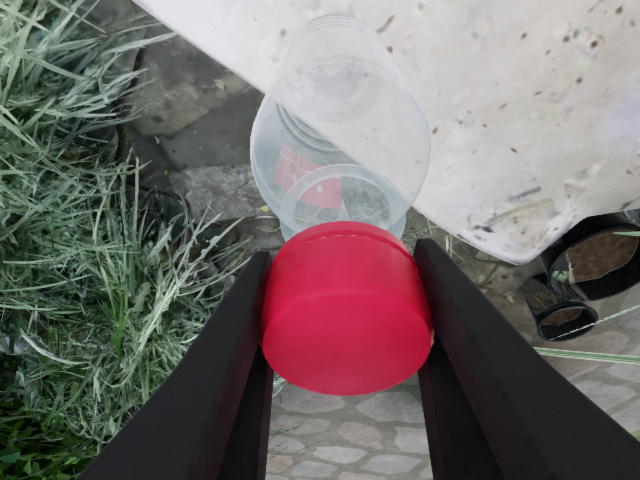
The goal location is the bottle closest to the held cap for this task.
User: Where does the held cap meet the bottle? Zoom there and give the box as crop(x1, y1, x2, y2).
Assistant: crop(240, 190, 470, 420)
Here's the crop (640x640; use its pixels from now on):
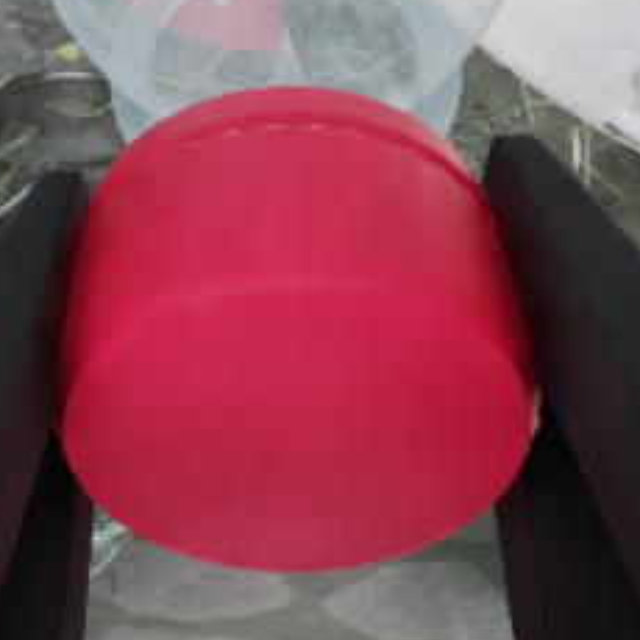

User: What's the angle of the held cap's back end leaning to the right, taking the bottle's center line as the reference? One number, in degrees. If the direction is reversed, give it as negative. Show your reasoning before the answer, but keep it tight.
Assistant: Leading end at (285, 256)
10 mm back along its center line: (290, 353)
If it were straight, that would be at (289, 357)
The difference has a component of 1.1 px to the right
At about 14.29 px/mm, that's 1.1 / 14.29 = 0.1 mm
Its back end leans asin(0.1 / 10) = 1° that way, so its leading end points to the left
Answer: 1

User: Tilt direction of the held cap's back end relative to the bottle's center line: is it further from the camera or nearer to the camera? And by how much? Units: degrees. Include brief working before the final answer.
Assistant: If it were straight, the held cap would be seen about 45° from end-on
It's seen about 43° from end-on
Its back end leans 45 - 43 = 2° nearer to the camera, so its leading end points further from the camera
Answer: nearer, 2°

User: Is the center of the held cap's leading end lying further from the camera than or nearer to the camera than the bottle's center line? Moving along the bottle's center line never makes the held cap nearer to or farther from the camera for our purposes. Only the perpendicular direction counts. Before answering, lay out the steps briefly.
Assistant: Leading end at (285, 256), bottle at (289, 206)
Gap along the axis ≈ 4.8 mm
Pushed straight on, it lands at (283, 214)
Its miss has a component of 7.7 px further from the camera
Scale that way ≈ 9.06 px/mm
Offset = 7.7 / 9.06 = 0.8 mm
Answer: further

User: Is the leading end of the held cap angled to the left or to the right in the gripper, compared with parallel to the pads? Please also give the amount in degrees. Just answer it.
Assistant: 0°
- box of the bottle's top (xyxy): [137, 80, 445, 309]
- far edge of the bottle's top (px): (294, 311)
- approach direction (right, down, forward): [0.02, -0.62, 0.79]
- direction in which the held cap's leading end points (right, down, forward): [0.02, -0.58, 0.81]
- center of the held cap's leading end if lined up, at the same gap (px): (291, 248)
